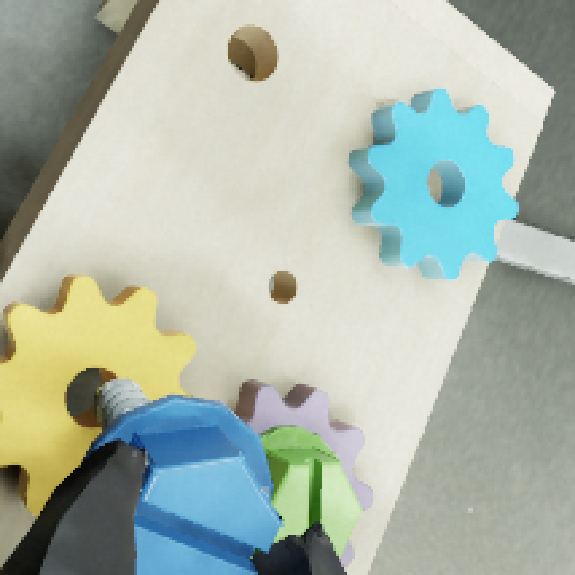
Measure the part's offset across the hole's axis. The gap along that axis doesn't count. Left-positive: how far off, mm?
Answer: -4.7 mm
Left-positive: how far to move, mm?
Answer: 4.7 mm
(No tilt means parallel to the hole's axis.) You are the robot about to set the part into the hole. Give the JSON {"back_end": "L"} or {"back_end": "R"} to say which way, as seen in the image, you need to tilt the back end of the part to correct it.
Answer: {"back_end": "R"}
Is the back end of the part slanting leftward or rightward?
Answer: It slants leftward.
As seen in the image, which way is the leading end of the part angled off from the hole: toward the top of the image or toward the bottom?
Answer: top
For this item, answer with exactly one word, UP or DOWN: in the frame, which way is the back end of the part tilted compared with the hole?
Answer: DOWN
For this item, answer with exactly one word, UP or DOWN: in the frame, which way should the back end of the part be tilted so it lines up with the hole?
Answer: UP
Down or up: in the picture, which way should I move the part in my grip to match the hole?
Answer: up
